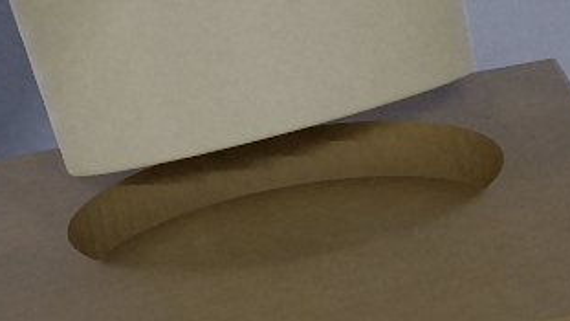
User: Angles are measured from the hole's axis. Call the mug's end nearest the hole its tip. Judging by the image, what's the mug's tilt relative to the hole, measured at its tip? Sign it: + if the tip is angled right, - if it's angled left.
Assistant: 4°
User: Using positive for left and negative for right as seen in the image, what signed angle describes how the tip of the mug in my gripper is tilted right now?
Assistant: -4°
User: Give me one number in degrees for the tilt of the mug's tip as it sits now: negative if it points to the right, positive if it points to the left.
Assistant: -4°
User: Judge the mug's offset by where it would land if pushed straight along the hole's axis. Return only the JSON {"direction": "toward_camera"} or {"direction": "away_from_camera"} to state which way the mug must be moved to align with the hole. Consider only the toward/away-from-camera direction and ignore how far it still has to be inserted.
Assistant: {"direction": "toward_camera"}
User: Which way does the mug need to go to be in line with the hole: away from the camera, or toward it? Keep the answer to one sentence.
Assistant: It needs to go toward the camera.
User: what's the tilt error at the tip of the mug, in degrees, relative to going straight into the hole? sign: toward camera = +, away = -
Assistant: +11°
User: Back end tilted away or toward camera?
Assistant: away
